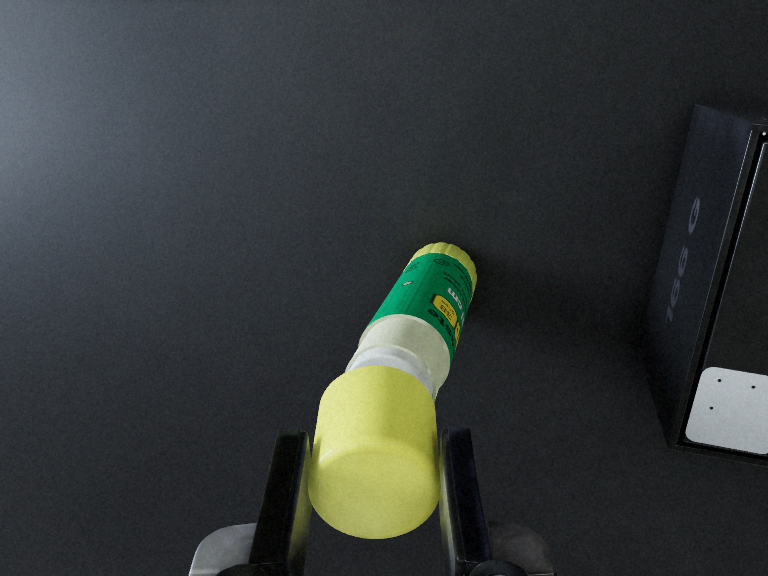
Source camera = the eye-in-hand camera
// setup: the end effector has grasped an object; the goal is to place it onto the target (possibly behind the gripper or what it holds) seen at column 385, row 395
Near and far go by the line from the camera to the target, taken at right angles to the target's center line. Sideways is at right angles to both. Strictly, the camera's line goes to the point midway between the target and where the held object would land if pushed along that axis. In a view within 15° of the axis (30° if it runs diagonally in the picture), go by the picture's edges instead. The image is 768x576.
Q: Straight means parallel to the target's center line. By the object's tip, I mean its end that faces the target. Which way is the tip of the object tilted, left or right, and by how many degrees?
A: Left, 14 degrees
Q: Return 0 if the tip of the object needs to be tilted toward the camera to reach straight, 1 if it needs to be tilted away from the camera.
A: 1
